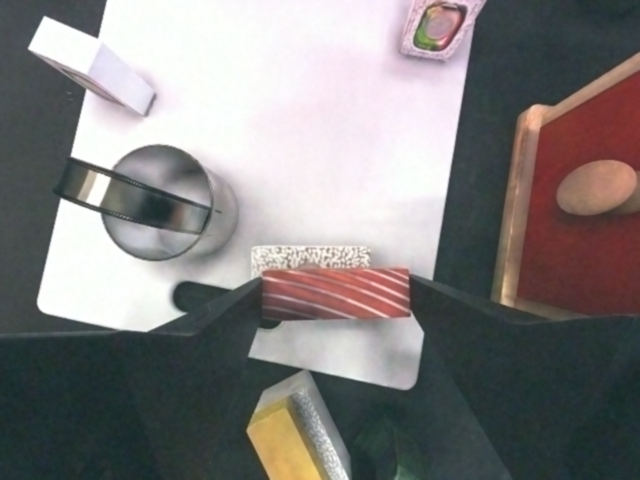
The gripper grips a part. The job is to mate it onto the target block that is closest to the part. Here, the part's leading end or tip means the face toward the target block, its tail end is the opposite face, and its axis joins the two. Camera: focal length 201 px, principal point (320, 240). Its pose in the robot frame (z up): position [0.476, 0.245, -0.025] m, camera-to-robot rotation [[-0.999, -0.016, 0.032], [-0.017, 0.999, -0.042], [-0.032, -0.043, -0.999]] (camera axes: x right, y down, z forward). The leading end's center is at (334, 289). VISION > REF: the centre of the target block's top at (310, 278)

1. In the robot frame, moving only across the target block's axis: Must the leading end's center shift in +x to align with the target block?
Yes
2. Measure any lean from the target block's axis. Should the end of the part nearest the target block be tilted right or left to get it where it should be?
right
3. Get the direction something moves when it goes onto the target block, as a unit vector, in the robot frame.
[0.00, 0.00, -1.00]
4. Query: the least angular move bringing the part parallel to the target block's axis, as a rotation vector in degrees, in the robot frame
[0, 4, 0]
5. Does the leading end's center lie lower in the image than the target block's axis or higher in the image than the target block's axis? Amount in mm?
Lower, 5.7 mm
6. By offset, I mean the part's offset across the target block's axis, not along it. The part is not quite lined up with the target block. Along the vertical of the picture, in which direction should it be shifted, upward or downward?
Upward
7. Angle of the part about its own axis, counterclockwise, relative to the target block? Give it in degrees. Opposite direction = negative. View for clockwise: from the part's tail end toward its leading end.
1
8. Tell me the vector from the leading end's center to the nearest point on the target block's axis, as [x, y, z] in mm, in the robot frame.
[14.0, -5.5, 0.0]
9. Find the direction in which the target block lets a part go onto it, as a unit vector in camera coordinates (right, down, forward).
[0.03, 0.04, 1.00]
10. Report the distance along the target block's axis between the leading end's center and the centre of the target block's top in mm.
Hard to tell from nearly end-on: about 0 to 13 mm. A look from the side would settle it.
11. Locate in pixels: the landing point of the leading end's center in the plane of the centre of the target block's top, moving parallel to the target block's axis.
(334, 288)
